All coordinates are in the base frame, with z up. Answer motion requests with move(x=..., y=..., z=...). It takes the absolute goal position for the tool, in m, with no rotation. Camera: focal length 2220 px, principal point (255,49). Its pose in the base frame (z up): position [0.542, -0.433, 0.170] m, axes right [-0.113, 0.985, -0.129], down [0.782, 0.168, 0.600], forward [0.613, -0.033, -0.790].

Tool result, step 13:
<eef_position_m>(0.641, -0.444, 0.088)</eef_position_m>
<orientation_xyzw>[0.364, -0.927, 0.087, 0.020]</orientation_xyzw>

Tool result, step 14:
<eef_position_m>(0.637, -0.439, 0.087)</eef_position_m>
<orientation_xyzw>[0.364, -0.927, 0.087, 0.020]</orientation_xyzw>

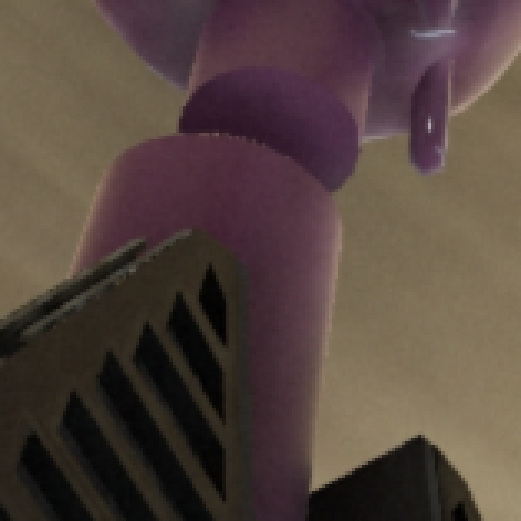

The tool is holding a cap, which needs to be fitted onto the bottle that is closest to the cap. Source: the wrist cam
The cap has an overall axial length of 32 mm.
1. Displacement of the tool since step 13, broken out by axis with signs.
(-0.004, 0.005, -0.001)
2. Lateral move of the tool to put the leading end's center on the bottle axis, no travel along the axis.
move(x=0.636, y=-0.437, z=0.087)
